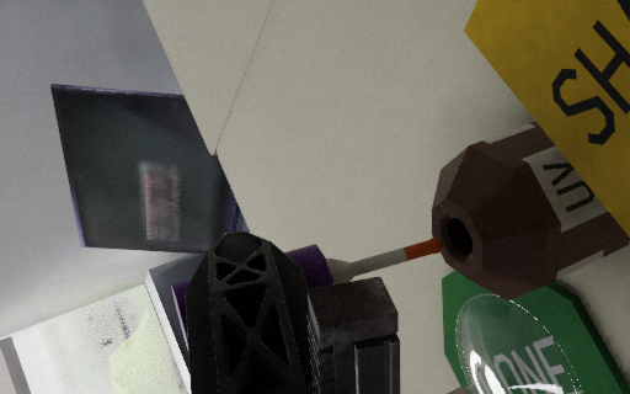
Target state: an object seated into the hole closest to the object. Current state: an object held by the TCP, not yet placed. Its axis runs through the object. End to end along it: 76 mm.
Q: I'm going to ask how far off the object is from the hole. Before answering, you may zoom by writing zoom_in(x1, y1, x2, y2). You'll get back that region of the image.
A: zoom_in(350, 160, 520, 330)
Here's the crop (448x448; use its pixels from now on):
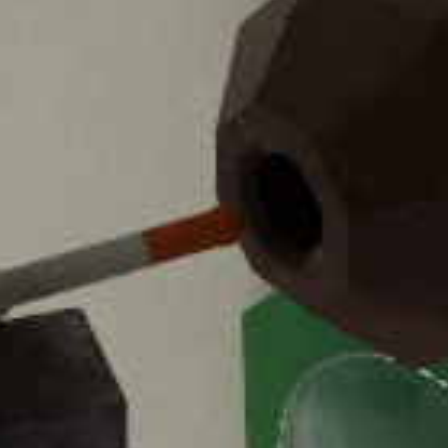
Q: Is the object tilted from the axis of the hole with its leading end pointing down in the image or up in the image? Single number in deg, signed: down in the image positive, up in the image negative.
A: +6
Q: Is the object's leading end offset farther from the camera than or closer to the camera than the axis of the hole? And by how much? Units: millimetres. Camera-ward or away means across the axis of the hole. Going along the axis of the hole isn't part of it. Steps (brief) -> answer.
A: Leading end at (241, 220), hole at (279, 206)
Gap along the axis ≈ 2.8 mm
Pushed straight in, it lands at (261, 212)
Its miss has a component of 18.5 px farther from the camera
Scale that way ≈ 4.91 px/mm
Offset = 18.5 / 4.91 = 3.8 mm
Answer: 3.8 mm farther
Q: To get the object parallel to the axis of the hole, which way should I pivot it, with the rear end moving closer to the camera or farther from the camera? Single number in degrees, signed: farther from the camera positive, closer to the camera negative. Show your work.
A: If it were straight, the object would be seen about 59° from end-on
It's seen about 67° from end-on
Its rear end leans 67 - 59 = 8° farther from the camera, so its leading end points closer to the camera
Answer: -8
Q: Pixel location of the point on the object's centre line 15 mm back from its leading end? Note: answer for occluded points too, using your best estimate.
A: (116, 257)
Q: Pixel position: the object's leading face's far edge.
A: (234, 224)
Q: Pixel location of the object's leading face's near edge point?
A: (248, 217)
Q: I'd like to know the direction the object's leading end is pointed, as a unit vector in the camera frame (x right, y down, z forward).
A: [0.94, -0.24, 0.25]
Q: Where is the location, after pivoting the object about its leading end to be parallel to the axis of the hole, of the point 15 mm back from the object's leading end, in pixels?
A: (128, 269)
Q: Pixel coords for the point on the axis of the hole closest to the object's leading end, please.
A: (258, 215)
